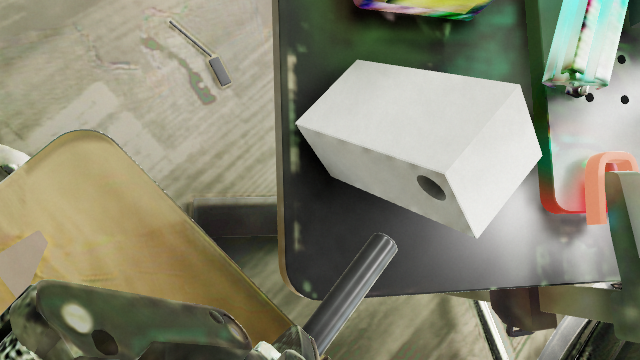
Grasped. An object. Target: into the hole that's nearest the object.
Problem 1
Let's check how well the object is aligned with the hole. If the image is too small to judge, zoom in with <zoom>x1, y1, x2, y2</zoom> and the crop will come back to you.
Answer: <zoom>310, 130, 510, 330</zoom>
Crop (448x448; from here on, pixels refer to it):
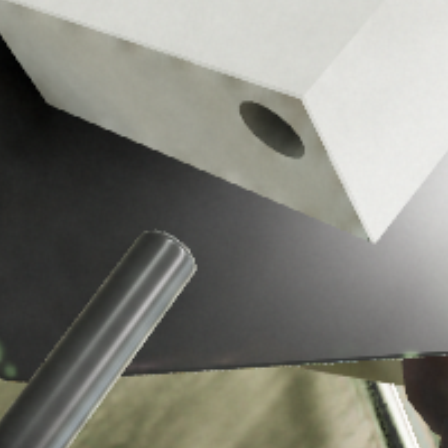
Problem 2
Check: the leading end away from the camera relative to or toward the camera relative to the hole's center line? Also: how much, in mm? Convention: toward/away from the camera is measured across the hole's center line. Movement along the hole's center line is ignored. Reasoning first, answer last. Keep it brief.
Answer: Leading end at [172, 246], hole at [271, 130]
Gap along the axis ≈ 29.4 mm
Pushed straight in, it lands at [280, 118]
Its miss has a component of 14.2 px toward the camera
Scale that way ≈ 2.27 px/mm
Offset = 14.2 / 2.27 = 6.3 mm
So: 6.3 mm toward
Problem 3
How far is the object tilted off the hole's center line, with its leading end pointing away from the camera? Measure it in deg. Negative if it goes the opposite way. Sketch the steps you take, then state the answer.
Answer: If it were straight, the object would be seen about 75° from end-on
It's seen about 67° from end-on
Its back end leans 75 - 67 = 8° toward the camera, so its leading end points away from the camera
So: 8
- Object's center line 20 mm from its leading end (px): [102, 341]
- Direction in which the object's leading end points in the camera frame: [0.59, -0.70, 0.40]
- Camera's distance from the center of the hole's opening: 21.5 cm
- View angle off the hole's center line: 67°
